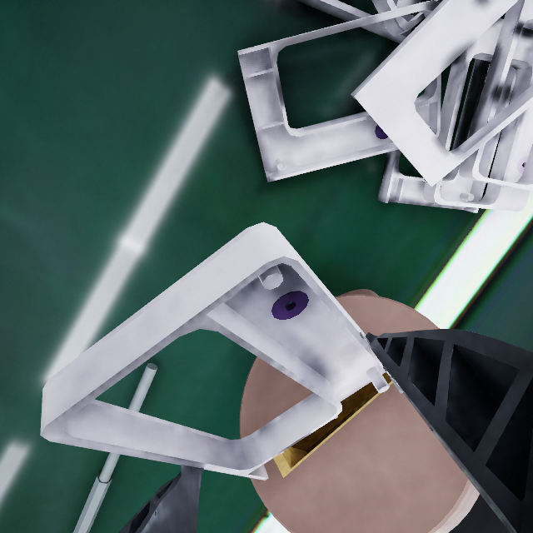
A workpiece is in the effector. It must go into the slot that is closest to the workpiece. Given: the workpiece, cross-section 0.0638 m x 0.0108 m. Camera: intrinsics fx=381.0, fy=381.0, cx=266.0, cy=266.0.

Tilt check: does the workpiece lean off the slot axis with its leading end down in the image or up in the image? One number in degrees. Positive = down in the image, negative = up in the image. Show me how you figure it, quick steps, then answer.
Leading end at x=327, y=422
50 mm back along its center line: x=261, y=388
If it were straight, that would be at x=259, y=391
The difference has a component of 4.3 px up in the image
At about 3.68 px/mm, that's 4.3 / 3.68 = 1.2 mm
Its back end leans asin(1.2 / 50) = 1° that way, so its leading end points down in the image
Answer: 1
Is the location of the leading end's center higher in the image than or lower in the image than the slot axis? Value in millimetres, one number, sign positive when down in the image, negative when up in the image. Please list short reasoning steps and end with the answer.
Leading end at x=327, y=422, slot at x=341, y=405
Gap along the axis ≈ 13.4 mm
Pushed straight in, it lands at x=340, y=428
Its miss has a component of 21.5 px down in the image
Scale that way ≈ 2.53 px/mm
Offset = 21.5 / 2.53 = 8.5 mm
Answer: 8.5
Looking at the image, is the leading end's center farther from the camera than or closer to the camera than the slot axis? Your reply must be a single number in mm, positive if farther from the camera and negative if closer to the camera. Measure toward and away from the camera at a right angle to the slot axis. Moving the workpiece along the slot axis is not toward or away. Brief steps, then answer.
Leading end at x=327, y=422, slot at x=341, y=405
Gap along the axis ≈ 13.4 mm
Pushed straight in, it lands at x=340, y=428
Its miss has a component of 8.4 px closer to the camera
Scale that way ≈ 2.39 px/mm
Offset = 8.4 / 2.39 = 3.5 mm
Answer: -3.5
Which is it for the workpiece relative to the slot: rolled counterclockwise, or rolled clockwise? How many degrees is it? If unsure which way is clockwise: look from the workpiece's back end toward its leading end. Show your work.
Across its leading end, its midline runs from x=260, y=466 to x=398, y=376
Matched to the slot, that would run from x=264, y=476 to x=391, y=367
So it's rolled about 8° clockwise
Answer: clockwise, 8°
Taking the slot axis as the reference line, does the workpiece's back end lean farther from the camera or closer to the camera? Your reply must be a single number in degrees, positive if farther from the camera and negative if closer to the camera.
0
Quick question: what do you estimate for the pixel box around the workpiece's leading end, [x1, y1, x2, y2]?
[255, 364, 407, 480]
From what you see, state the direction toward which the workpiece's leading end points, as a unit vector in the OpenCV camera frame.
[0.49, 0.49, 0.72]
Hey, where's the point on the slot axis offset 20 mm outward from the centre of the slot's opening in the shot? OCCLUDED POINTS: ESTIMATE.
x=322, y=393
